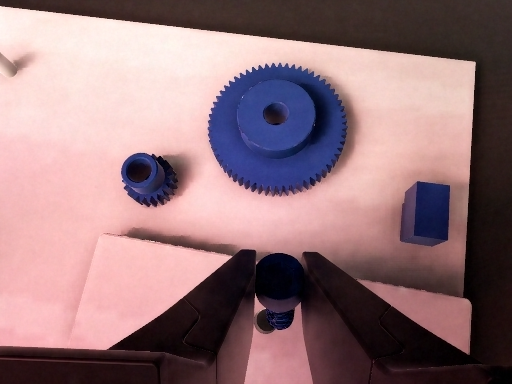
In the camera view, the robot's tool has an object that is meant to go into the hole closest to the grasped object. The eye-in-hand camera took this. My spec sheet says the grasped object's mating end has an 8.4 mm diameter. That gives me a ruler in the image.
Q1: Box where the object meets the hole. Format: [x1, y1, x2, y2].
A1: [230, 260, 350, 380]
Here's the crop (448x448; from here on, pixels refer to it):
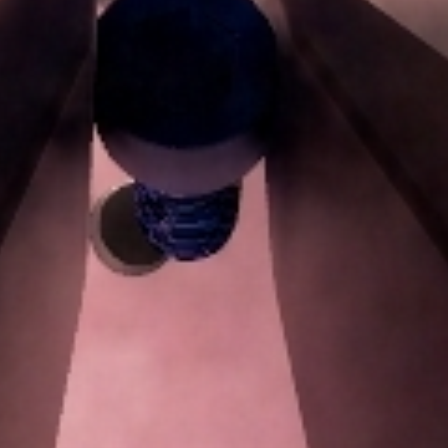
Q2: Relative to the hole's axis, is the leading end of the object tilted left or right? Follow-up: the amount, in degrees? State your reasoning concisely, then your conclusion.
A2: Leading end at (186, 211)
20 mm back along its center line: (185, 105)
If it were straight, that would be at (183, 219)
The difference has a component of 4.0 px right
At about 14.49 px/mm, that's 4.0 / 14.49 = 0.3 mm
Its tail end leans asin(0.3 / 20) = 1° that way, so its leading end points left
Answer: 1° left
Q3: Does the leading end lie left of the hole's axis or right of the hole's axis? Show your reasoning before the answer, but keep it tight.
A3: Leading end at (186, 211), hole at (133, 228)
Gap along the axis ≈ 35.1 mm
Pushed straight in, it lands at (190, 201)
Its miss has a component of 57.3 px right
Scale that way ≈ 9.72 px/mm
Offset = 57.3 / 9.72 = 5.9 mm
Answer: right
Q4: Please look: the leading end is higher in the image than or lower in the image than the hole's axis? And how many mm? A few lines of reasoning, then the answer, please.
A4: Leading end at (186, 211), hole at (133, 228)
Gap along the axis ≈ 35.1 mm
Pushed straight in, it lands at (190, 201)
Its miss has a component of 27.6 px up in the image
Scale that way ≈ 10.17 px/mm
Offset = 27.6 / 10.17 = 2.7 mm
Answer: 2.7 mm higher
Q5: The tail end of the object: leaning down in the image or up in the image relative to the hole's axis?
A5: up
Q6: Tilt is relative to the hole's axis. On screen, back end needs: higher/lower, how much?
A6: Lower, 22°
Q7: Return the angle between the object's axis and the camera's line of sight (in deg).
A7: 21
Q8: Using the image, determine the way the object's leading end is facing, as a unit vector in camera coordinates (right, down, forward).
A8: [0.05, 0.61, 0.79]
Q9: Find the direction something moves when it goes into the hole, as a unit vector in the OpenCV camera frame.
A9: [0.07, 0.27, 0.96]
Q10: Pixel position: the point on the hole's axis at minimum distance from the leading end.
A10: (113, 246)
